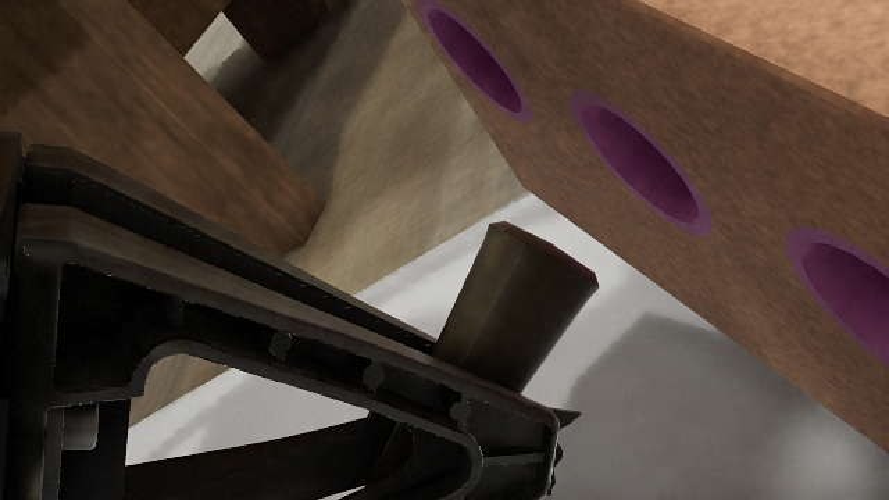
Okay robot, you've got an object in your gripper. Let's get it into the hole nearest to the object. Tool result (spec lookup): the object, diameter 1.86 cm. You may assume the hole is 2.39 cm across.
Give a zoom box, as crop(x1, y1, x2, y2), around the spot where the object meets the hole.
crop(300, 0, 760, 460)
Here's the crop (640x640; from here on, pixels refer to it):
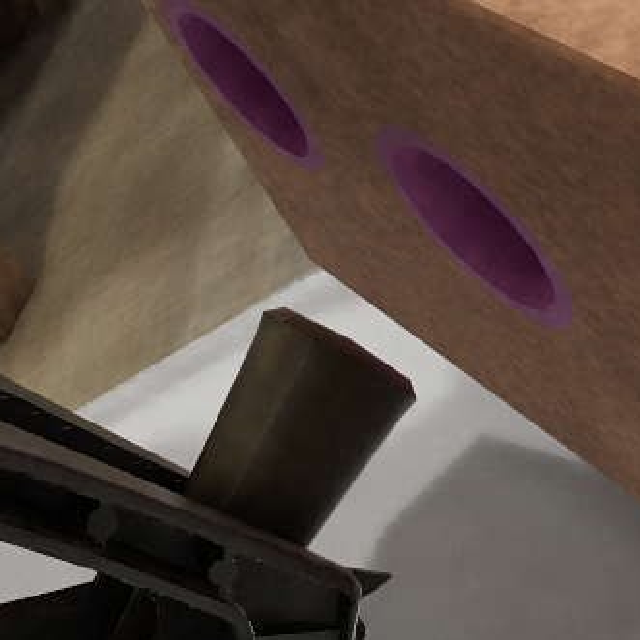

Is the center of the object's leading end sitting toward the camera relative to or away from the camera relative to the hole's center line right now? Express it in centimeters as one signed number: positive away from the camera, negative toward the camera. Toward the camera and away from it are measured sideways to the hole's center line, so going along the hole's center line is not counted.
-0.03

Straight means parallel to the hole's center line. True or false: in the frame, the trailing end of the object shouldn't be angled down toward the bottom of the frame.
True

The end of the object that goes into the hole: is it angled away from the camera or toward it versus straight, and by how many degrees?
Toward the camera, 8°

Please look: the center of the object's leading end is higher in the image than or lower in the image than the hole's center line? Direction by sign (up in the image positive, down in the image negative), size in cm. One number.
+0.05

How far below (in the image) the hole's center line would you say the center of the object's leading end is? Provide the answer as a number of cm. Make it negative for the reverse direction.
-0.05
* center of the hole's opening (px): [471, 228]
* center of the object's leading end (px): [349, 338]
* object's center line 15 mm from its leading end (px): [278, 461]
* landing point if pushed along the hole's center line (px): [468, 224]
